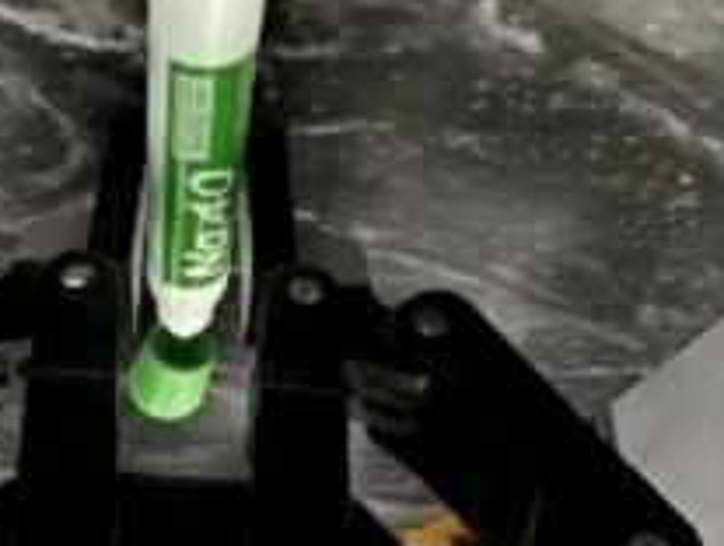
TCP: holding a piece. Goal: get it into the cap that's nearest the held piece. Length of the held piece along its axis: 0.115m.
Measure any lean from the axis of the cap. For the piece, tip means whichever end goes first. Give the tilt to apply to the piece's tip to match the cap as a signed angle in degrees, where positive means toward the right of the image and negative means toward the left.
-8°
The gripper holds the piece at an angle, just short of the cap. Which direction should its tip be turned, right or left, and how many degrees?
Left, 8 degrees
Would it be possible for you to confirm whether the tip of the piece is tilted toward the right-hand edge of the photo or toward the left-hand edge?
It is tilted toward the right-hand edge.
